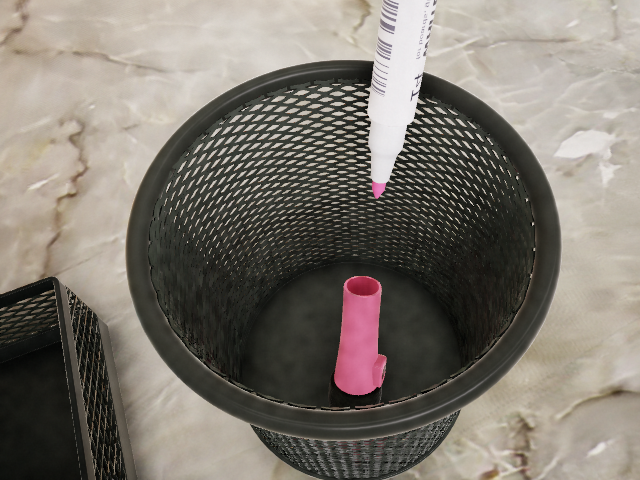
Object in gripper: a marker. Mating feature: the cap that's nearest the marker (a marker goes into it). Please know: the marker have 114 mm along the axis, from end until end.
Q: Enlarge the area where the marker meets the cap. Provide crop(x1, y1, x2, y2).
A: crop(220, 40, 530, 350)
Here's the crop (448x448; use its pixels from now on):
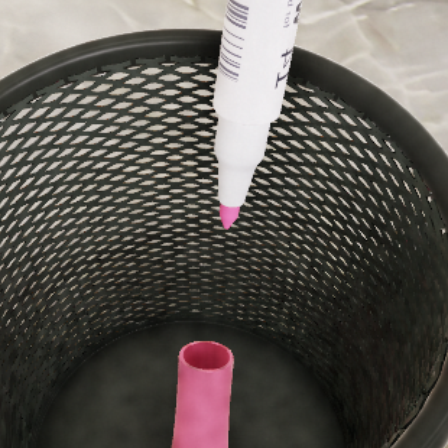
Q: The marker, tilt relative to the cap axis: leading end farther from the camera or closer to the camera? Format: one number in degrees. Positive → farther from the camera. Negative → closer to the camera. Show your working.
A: If it were straight, the marker would be seen about 64° from end-on
It's seen about 53° from end-on
Its back end leans 64 - 53 = 11° closer to the camera, so its leading end points farther from the camera
=> +11
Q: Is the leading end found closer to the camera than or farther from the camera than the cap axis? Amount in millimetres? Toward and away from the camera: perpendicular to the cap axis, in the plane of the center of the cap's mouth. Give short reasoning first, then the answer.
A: Leading end at [226, 227], cap at [206, 355]
Gap along the axis ≈ 27.5 mm
Pushed straight in, it lands at [216, 352]
Its miss has a component of 4.2 px farther from the camera
Scale that way ≈ 2.91 px/mm
Offset = 4.2 / 2.91 = 1.4 mm
=> Farther, 1.4 mm
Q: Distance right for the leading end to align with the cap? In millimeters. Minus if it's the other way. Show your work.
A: Leading end at [226, 227], cap at [206, 355]
Gap along the axis ≈ 27.5 mm
Pushed straight in, it lands at [216, 352]
Its miss has a component of 10.3 px right
Scale that way ≈ 5.08 px/mm
Offset = 10.3 / 5.08 = 2.0 mm
=> -2.0
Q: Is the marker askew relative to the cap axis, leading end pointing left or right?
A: Left
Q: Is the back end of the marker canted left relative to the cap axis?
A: No
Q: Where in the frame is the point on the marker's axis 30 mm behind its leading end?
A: [252, 74]
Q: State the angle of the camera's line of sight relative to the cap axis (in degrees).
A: 55°
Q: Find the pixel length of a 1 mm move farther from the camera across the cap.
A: 2.9
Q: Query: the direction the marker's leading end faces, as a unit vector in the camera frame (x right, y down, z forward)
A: [-0.06, 0.74, 0.67]
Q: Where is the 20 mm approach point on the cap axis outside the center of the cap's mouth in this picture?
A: [212, 266]
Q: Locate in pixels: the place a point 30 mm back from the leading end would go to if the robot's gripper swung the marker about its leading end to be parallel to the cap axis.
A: [239, 60]
